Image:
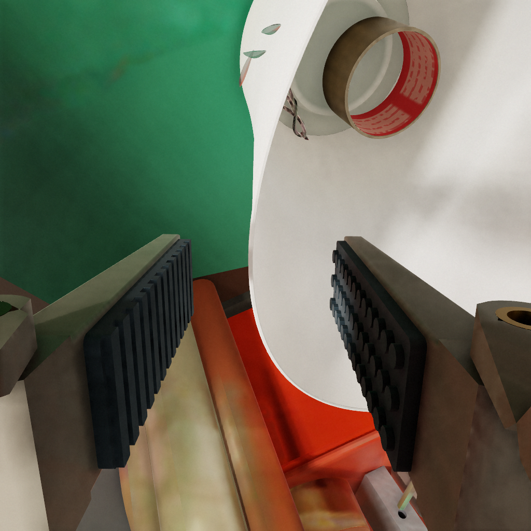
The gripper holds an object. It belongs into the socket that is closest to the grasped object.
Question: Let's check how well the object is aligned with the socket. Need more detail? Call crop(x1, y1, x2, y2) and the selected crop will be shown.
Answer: crop(350, 431, 450, 531)
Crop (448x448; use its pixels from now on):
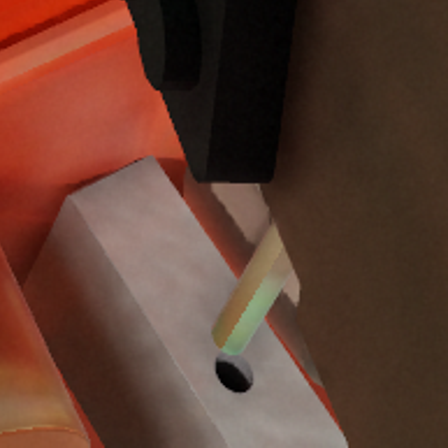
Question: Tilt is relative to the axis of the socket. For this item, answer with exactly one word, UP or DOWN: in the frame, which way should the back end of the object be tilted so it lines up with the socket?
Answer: UP
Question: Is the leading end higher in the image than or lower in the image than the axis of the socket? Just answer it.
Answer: higher
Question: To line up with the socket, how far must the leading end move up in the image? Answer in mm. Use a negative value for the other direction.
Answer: -3.8
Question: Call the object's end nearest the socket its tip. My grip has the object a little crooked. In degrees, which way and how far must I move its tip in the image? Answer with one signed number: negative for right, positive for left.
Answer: 3°
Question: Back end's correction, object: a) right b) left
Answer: a
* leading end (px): [228, 337]
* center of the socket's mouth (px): [233, 372]
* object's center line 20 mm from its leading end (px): [251, 298]
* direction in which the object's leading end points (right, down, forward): [-0.02, 0.76, 0.65]
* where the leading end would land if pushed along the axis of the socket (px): [218, 351]
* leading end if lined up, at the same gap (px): [243, 358]
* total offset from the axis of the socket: 4.4 mm
